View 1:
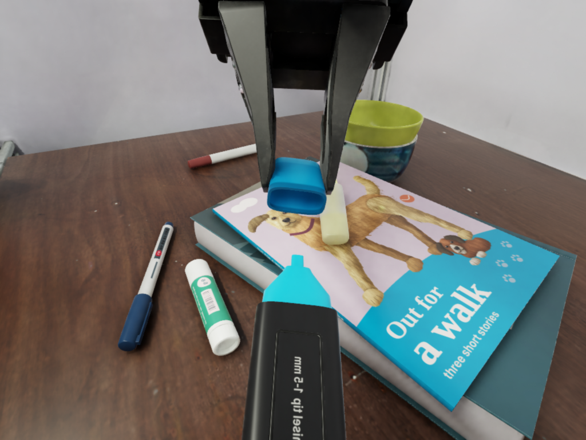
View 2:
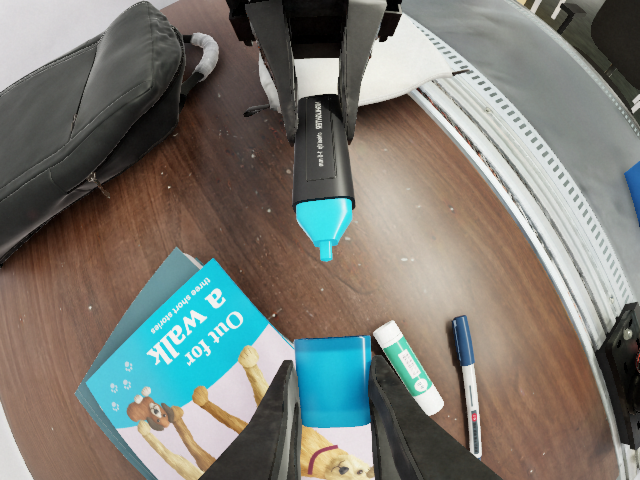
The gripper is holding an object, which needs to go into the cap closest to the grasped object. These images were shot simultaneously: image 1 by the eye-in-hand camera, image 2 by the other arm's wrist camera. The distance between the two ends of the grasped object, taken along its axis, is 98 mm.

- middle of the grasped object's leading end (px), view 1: (297, 255)
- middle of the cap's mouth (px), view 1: (296, 201)
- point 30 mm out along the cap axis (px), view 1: (296, 244)
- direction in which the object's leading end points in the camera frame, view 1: [0.03, -0.70, 0.71]
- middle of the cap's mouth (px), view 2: (332, 337)
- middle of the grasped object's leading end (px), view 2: (326, 261)
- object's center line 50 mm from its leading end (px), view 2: (322, 163)
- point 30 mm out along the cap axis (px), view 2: (327, 256)
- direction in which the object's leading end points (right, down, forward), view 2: [0.03, 0.90, -0.43]
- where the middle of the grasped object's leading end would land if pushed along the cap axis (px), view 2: (330, 337)
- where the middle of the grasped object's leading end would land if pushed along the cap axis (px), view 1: (297, 211)
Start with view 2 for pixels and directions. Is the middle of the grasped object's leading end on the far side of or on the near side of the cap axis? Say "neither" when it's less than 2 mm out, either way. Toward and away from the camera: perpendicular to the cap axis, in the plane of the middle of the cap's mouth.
far side
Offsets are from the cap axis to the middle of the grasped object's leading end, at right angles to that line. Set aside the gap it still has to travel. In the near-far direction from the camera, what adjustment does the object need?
Move it nearer the camera.
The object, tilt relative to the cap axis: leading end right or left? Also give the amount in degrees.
left, 0.8°
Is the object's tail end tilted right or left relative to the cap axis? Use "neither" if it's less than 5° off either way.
neither
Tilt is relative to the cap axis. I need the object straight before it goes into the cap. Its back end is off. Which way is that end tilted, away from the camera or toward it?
Away from the camera.
